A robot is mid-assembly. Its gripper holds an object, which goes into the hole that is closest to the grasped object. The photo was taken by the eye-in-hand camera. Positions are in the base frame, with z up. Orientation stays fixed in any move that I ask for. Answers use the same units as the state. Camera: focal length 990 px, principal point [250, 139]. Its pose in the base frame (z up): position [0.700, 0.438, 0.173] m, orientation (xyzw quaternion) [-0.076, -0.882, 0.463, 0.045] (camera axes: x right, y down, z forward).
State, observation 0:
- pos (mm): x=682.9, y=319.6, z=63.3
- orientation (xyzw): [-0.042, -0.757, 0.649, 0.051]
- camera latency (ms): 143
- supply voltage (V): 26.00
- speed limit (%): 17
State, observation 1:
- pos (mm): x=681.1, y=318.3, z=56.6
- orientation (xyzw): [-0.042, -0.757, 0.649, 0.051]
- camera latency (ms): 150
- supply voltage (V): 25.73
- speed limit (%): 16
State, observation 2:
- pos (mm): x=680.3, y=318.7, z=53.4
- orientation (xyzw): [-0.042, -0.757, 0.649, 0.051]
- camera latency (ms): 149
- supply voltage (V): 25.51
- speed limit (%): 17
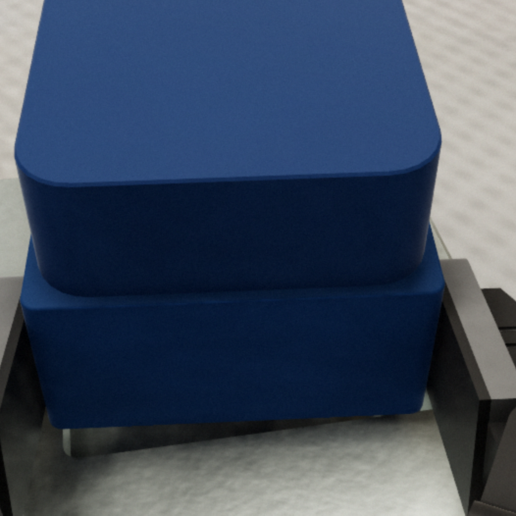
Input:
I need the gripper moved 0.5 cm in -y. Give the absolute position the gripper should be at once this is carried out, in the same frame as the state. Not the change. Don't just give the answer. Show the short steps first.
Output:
Now at x=680.3, y=318.7, z=53.4
Move by x=0.0, y=-5.0, z=0.0
x: 680.3 + 0.0 = 680.3
y: 318.7 - 5.0 = 313.7
z: 53.4 + 0.0 = 53.4
Final answer: x=680.3, y=313.7, z=53.4

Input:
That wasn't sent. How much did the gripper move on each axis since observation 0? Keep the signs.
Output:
x=-2.6, y=-0.9, z=-9.9
